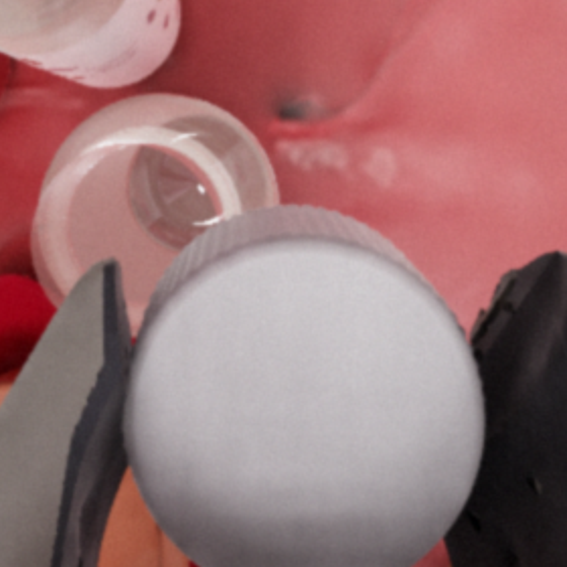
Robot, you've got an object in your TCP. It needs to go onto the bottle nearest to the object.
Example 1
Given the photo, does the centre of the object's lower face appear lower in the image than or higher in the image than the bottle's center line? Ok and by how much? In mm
11 mm lower
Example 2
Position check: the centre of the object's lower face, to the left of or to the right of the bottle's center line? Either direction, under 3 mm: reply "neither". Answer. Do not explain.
right
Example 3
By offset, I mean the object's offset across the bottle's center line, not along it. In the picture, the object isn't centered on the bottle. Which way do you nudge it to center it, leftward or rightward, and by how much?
Leftward, 29 mm
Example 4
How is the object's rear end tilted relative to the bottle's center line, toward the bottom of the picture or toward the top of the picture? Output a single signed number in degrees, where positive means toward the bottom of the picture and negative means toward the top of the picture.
5
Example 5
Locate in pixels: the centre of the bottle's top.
(140, 227)
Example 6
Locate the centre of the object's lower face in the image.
(290, 356)
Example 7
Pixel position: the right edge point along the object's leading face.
(443, 356)
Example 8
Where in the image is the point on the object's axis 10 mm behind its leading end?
(297, 390)
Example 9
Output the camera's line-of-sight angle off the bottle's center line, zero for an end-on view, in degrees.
12
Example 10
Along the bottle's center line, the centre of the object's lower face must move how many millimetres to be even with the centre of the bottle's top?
Unclear from nearly end-on: probably 39 to 54 mm. A look from the side would settle it.
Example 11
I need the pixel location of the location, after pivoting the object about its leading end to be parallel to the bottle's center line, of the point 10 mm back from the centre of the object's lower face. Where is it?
(295, 383)
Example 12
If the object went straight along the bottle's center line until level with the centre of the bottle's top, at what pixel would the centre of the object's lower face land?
(277, 283)
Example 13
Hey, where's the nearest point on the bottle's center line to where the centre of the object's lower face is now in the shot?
(83, 270)
